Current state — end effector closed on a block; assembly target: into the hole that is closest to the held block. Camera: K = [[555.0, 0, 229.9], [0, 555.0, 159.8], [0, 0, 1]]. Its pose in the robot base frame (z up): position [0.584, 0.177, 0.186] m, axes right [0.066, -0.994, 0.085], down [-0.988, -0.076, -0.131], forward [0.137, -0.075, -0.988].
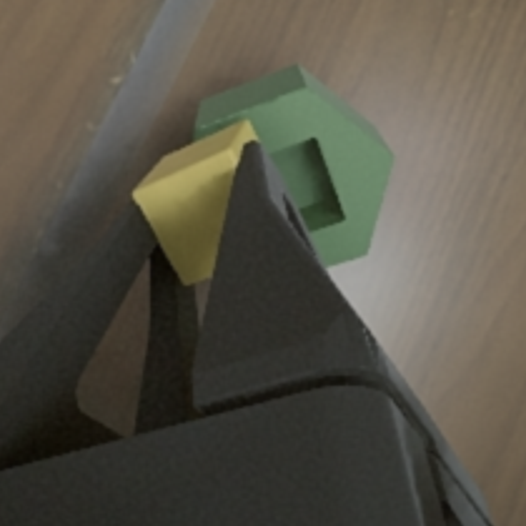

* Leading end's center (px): (226, 180)
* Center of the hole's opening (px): (284, 195)
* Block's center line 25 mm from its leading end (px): (207, 219)
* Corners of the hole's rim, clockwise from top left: (221, 170), (316, 136), (346, 220), (256, 250)
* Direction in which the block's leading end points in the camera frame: [0.17, -0.32, 0.93]
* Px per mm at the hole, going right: 3.5
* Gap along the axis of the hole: 5.7 mm
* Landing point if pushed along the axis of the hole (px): (227, 171)
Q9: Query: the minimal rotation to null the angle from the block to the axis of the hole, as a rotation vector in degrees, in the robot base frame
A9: [8, -3, 5]
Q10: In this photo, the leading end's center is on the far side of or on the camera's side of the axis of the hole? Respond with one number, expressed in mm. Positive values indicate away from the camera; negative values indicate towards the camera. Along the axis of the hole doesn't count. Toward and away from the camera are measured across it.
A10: -8.6
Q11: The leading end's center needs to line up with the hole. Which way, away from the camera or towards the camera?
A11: Away
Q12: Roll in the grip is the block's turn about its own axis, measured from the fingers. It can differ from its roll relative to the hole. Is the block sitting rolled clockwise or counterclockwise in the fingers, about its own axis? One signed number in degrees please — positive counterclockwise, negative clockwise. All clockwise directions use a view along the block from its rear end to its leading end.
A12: +1.2
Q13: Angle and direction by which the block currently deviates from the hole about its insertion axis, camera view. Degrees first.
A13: 5.9° counterclockwise
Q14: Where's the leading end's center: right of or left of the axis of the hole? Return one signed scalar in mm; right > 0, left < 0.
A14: -15.7
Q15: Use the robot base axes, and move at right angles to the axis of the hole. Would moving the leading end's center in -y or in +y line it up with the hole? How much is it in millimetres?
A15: -y, 16.9 mm
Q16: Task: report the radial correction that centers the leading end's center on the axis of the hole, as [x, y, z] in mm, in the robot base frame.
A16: [-5.4, -16.9, -2.1]
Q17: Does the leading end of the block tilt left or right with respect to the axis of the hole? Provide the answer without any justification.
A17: Right
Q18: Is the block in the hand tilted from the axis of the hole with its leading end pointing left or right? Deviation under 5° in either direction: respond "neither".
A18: Right
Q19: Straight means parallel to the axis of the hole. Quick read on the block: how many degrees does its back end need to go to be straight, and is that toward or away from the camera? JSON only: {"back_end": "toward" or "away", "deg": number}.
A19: {"back_end": "away", "deg": 4.8}
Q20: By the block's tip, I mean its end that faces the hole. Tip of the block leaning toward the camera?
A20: No
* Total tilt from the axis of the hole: 9.8°
